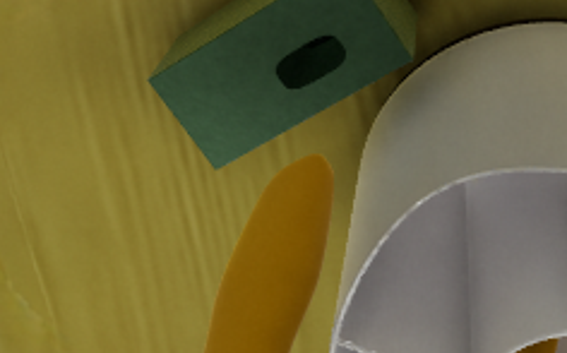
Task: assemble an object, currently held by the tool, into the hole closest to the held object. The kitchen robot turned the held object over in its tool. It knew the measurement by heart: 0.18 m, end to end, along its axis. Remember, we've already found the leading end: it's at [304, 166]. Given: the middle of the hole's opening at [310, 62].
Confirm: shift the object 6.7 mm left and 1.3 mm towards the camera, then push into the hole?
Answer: Not yet. Tilt the object's rear end 2° towards the camera, pivoting on its leading end. Then make that move, and slide it straight in.
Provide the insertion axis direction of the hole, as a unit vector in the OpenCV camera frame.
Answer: [0.18, -0.39, 0.90]
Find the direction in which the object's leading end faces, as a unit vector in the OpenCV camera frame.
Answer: [0.20, -0.42, 0.89]
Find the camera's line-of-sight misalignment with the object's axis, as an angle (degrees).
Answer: 31°
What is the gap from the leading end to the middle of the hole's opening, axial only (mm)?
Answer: 58.9 mm
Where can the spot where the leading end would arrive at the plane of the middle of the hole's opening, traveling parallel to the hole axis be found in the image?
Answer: [330, 73]
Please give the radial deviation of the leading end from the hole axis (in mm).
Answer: 6.8 mm
